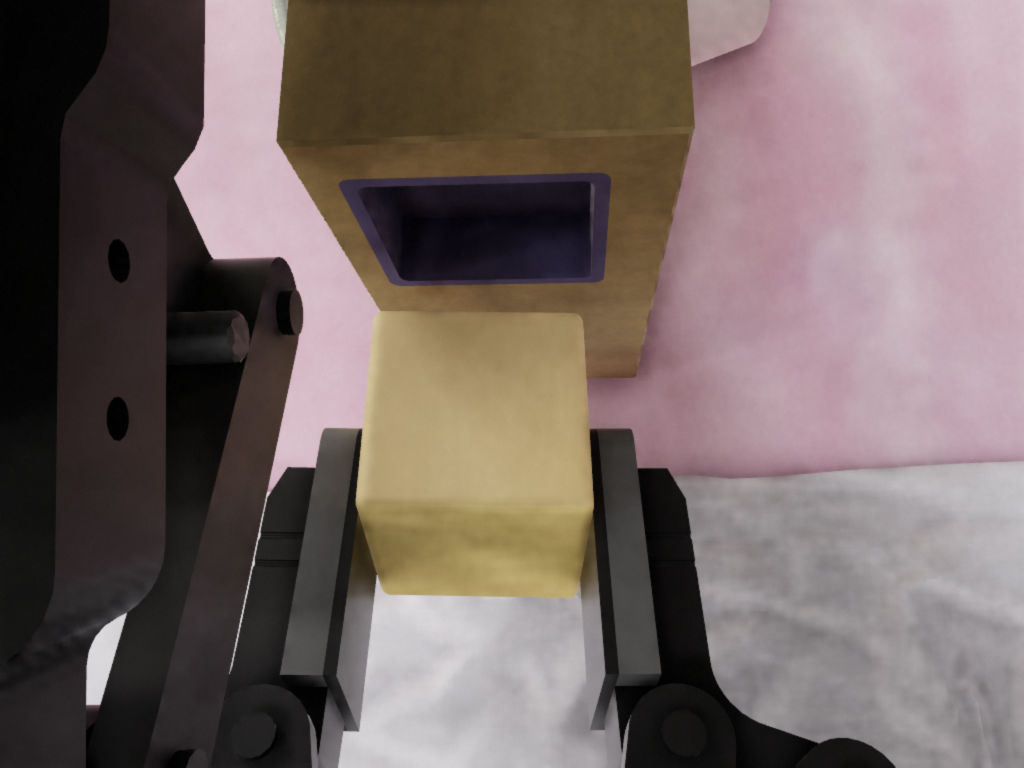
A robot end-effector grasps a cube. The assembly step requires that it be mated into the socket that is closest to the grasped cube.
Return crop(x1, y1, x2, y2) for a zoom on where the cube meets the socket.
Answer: crop(110, 90, 700, 680)
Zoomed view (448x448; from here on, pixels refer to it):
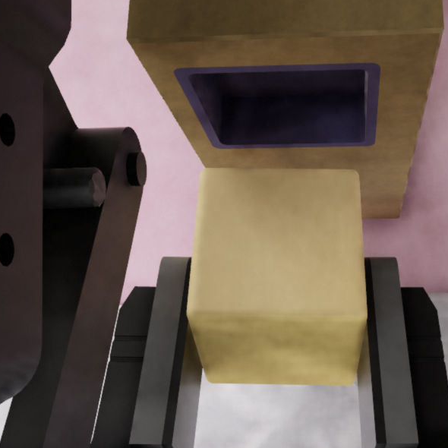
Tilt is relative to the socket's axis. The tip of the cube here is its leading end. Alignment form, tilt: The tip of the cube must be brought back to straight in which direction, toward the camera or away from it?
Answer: The tip must be brought back 18° toward the camera.
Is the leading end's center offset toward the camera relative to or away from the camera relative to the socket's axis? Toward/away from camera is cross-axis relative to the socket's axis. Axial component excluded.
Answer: Away
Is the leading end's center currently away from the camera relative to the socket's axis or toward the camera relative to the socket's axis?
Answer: Away
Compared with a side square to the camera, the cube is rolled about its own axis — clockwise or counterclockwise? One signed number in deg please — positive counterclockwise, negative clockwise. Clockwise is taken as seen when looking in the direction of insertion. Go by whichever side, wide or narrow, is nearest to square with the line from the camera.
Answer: 2
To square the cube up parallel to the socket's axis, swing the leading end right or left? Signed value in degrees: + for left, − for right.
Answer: 0
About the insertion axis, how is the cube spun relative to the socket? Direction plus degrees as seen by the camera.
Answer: CW 5°
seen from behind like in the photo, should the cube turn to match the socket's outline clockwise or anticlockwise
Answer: anticlockwise
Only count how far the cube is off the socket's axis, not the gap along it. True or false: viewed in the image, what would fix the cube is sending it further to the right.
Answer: True
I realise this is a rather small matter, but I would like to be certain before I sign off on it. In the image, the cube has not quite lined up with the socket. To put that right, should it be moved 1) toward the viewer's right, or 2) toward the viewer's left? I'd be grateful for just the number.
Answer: 1
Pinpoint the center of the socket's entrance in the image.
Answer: x=285, y=112
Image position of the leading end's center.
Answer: x=281, y=212
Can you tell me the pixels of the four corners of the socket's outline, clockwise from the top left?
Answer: x=186, y=74, x=368, y=68, x=365, y=142, x=221, y=145
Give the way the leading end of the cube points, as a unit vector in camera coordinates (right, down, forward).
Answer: [0.00, -0.83, 0.56]
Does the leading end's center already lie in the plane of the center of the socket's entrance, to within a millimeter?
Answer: No
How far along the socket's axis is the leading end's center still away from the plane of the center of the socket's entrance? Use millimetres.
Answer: 16.3 mm
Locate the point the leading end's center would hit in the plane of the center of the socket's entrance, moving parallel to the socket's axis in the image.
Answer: x=282, y=142
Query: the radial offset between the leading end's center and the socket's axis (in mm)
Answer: 15.5 mm
